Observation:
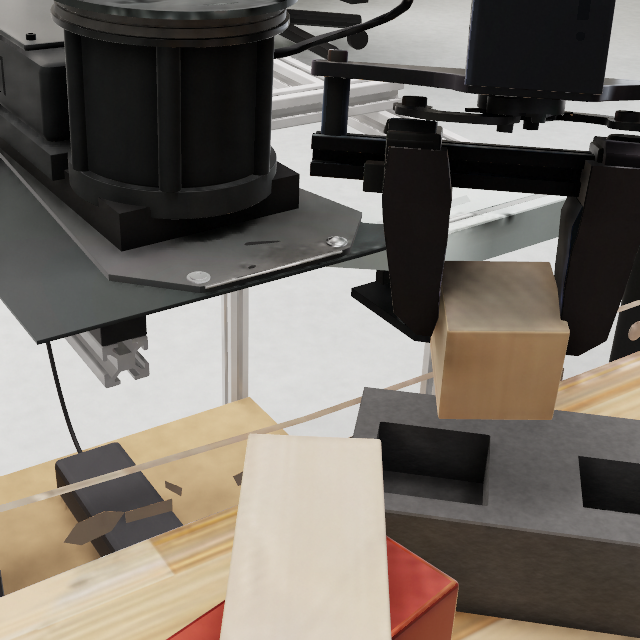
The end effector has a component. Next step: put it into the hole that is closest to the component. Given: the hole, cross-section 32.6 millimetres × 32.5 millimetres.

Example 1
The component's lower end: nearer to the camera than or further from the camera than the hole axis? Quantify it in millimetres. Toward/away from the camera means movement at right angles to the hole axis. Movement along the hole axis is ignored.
Further, 3.4 mm

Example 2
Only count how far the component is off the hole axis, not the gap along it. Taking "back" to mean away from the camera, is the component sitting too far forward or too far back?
too far back

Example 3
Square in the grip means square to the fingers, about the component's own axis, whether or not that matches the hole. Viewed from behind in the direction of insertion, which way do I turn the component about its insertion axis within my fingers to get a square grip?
Clockwise

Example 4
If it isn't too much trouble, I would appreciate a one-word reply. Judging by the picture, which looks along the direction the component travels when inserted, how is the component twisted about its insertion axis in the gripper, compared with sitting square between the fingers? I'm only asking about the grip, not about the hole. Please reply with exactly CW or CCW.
CCW

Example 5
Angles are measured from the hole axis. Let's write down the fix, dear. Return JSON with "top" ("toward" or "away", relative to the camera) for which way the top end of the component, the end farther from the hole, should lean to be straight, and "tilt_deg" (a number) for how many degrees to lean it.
{"top": "away", "tilt_deg": 10}

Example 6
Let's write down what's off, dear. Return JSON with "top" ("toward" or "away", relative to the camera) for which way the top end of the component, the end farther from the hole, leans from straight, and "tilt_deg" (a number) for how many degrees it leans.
{"top": "toward", "tilt_deg": 10}

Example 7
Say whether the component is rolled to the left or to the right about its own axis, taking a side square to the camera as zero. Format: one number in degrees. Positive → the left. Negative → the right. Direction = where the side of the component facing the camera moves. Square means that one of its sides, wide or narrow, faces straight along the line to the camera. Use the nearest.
-12

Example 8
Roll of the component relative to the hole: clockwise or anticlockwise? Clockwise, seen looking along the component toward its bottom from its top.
Anticlockwise

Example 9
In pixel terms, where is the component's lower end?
(488, 382)

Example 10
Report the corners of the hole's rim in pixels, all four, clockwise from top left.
(379, 421), (490, 435), (488, 506), (366, 490)

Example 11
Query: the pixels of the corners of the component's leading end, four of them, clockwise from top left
(429, 346), (534, 347), (552, 421), (438, 420)

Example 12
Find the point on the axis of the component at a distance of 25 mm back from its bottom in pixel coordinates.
(499, 308)

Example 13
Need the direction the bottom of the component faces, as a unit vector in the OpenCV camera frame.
[0.00, 0.78, 0.63]

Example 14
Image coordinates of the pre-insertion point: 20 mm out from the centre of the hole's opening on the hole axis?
(437, 402)

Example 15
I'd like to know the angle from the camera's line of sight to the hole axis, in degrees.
53°

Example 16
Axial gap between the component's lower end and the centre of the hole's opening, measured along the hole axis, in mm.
26.3 mm

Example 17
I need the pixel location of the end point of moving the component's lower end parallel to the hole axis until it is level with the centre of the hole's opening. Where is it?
(477, 460)

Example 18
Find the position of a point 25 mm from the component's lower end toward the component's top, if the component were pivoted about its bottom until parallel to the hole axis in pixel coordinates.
(500, 300)
